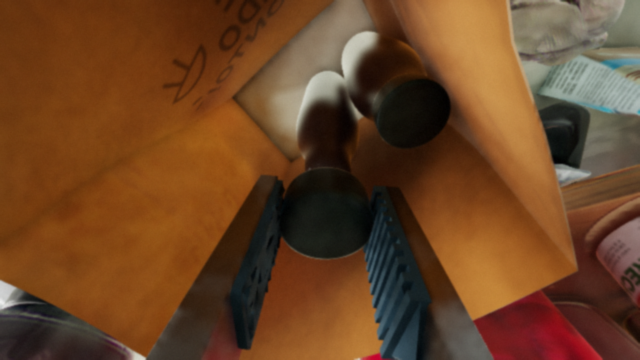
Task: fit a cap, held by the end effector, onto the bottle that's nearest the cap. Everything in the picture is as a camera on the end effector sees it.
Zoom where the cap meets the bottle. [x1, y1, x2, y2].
[200, 90, 400, 290]
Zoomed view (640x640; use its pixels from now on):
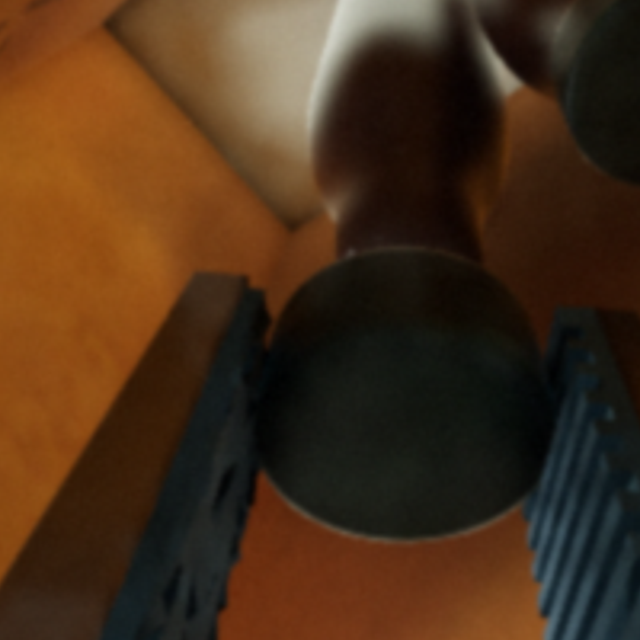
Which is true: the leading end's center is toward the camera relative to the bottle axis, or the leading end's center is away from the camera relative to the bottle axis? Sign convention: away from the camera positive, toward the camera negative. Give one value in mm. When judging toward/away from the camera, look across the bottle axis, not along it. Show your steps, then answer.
Leading end at (403, 356), bottle at (408, 286)
Gap along the axis ≈ 33.9 mm
Pushed straight on, it lands at (405, 214)
Its miss has a component of 71.4 px toward the camera
Scale that way ≈ 5.12 px/mm
Offset = 71.4 / 5.12 = 13.9 mm
Answer: -13.9
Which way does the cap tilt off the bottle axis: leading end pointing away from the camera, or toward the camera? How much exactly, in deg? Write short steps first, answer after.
If it were straight, the cap would be seen about 41° from end-on
It's seen about 40° from end-on
Its back end leans 41 - 40 = 1° toward the camera, so its leading end points away from the camera
Answer: Away, 1°
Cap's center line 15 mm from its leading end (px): (404, 451)
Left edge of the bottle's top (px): (345, 285)
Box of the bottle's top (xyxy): [346, 233, 470, 334]
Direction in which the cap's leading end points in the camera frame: [0.01, -0.57, 0.82]
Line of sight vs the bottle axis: 36°
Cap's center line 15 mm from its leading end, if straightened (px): (402, 453)
